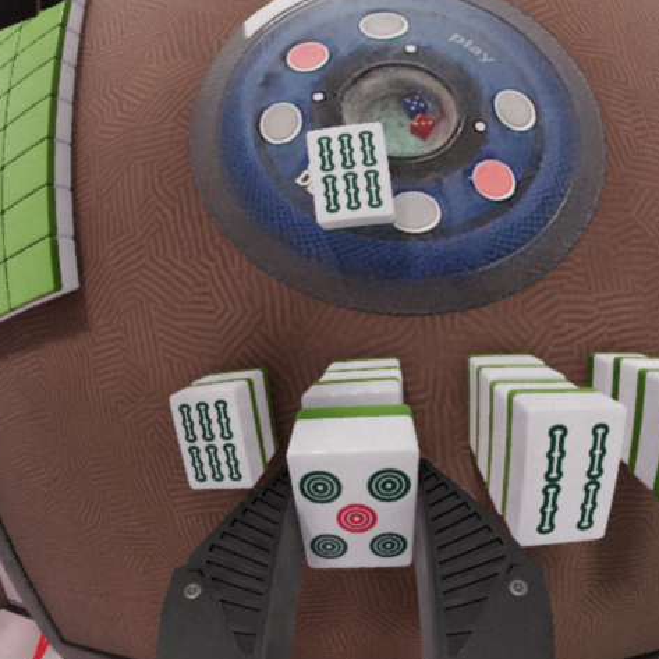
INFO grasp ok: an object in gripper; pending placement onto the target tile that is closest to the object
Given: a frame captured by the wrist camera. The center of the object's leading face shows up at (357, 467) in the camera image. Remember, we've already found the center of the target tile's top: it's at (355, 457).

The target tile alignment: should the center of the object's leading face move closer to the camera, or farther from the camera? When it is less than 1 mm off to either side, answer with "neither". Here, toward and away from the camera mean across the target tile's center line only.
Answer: neither
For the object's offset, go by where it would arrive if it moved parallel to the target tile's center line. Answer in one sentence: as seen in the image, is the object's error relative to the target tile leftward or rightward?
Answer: Its error is rightward.
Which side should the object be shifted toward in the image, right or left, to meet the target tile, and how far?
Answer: Left, 2 mm
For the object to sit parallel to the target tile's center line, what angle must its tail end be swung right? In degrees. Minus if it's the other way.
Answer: -7
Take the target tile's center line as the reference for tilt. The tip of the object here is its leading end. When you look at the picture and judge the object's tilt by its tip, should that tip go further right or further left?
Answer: The tip should go further right.
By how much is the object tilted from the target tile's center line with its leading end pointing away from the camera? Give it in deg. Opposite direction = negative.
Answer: -12
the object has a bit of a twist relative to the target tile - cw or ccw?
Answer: cw
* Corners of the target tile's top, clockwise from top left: (299, 395), (400, 389), (405, 514), (315, 516)
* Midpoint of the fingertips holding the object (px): (357, 490)
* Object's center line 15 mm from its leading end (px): (356, 496)
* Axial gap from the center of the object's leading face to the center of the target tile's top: 0.009 m
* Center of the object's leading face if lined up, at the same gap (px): (352, 467)
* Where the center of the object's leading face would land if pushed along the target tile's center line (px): (359, 457)
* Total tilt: 14 degrees
